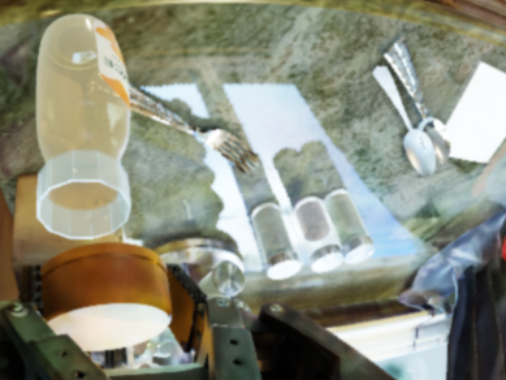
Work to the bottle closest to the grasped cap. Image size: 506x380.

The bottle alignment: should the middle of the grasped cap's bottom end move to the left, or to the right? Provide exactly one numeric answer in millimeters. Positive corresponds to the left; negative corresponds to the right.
7.0

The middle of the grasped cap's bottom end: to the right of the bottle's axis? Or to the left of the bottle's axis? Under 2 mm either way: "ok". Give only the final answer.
Right

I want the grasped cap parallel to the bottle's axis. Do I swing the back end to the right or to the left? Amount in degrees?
3° left

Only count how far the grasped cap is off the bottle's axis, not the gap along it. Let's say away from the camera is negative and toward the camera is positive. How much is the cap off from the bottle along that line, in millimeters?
+10.9 mm

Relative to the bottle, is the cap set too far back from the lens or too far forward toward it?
Too far forward toward the lens, 10.9 mm.
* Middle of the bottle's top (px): (83, 212)
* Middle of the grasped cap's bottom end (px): (101, 277)
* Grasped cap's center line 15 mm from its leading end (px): (104, 310)
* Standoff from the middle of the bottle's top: 43.8 mm
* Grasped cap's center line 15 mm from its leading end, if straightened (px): (102, 310)
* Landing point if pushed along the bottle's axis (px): (97, 197)
